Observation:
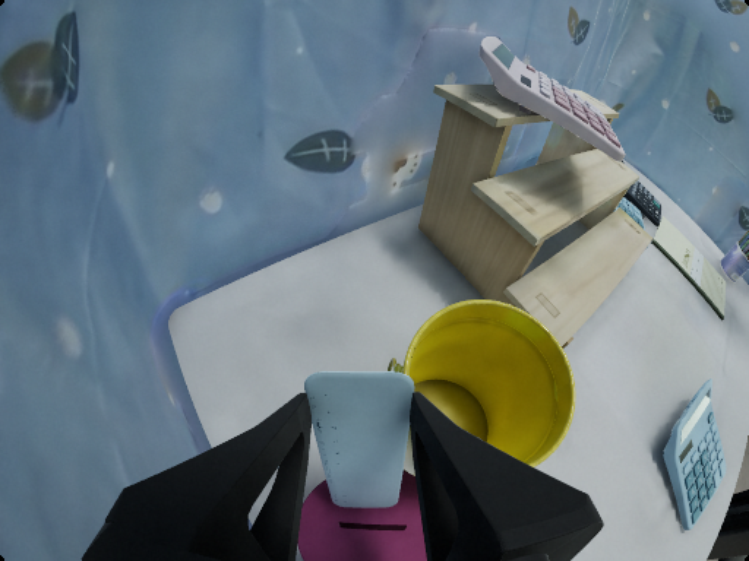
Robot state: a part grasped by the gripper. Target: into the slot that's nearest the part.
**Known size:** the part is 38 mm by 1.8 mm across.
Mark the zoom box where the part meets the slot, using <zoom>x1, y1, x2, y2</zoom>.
<zoom>280, 341, 500, 561</zoom>
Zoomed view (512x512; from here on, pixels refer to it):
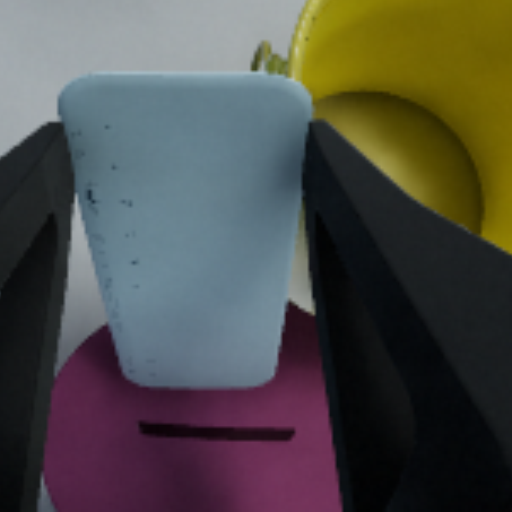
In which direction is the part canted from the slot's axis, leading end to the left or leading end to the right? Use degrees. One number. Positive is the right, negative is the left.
-1
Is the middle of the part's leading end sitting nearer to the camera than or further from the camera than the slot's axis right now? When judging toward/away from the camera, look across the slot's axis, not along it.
further
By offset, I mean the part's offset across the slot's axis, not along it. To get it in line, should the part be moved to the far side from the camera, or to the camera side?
To the camera side, 13.6 mm.
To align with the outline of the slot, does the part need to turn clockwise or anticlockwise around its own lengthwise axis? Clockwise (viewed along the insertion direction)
clockwise
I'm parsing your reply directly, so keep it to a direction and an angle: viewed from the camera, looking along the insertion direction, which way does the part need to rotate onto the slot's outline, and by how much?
clockwise 4°
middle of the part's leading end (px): [199, 387]
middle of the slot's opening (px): [215, 433]
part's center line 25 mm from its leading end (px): [197, 351]
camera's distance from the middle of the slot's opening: 20.4 cm
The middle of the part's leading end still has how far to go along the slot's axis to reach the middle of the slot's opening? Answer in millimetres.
Hard to tell from this far: about 0 to 8 mm. A closer look would help.
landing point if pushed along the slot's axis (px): [199, 388]
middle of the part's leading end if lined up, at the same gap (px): [215, 432]
